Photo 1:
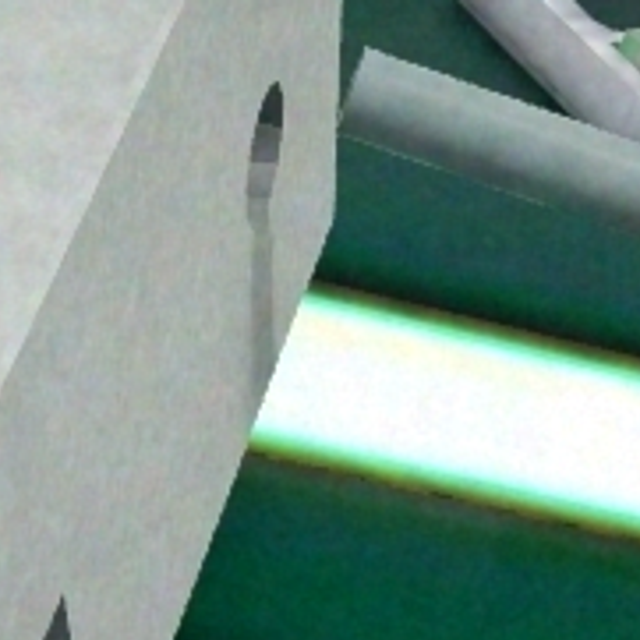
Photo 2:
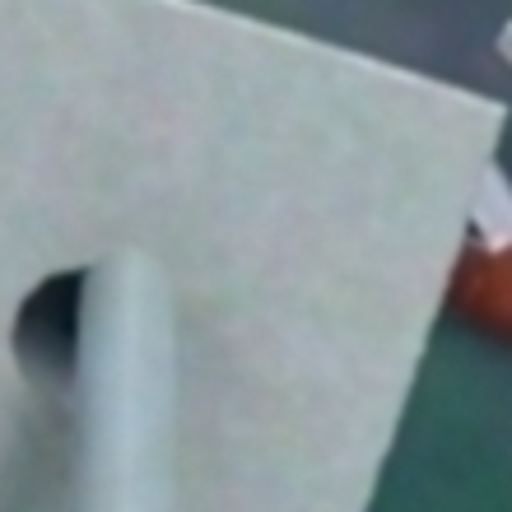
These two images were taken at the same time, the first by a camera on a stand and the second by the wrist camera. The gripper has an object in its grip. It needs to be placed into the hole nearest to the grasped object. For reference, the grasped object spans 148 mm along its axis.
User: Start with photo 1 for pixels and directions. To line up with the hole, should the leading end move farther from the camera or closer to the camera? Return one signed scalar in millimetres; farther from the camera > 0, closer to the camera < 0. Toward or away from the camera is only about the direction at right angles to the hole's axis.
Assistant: 2.6

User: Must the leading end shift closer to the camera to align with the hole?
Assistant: No

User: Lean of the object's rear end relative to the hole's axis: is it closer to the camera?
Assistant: No

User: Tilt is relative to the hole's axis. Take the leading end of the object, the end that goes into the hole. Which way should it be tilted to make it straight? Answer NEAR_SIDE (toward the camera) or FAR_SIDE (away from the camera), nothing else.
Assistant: FAR_SIDE

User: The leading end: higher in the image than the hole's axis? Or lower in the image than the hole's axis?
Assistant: Higher

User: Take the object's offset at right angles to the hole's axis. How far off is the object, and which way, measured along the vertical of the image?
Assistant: 6.0 mm toward the top

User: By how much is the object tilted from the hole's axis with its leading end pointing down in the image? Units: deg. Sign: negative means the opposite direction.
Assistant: -11

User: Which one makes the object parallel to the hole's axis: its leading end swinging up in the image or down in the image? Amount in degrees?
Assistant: Down, 11 deg
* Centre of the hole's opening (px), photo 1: (264, 156)
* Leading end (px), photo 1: (349, 90)
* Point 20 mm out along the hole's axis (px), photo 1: (495, 187)
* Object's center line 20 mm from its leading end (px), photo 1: (575, 169)
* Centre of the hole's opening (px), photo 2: (84, 339)
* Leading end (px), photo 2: (127, 287)
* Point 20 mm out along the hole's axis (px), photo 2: (82, 395)
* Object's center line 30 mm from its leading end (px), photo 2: (122, 501)
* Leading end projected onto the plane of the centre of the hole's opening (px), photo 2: (126, 273)
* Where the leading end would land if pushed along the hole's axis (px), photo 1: (270, 80)
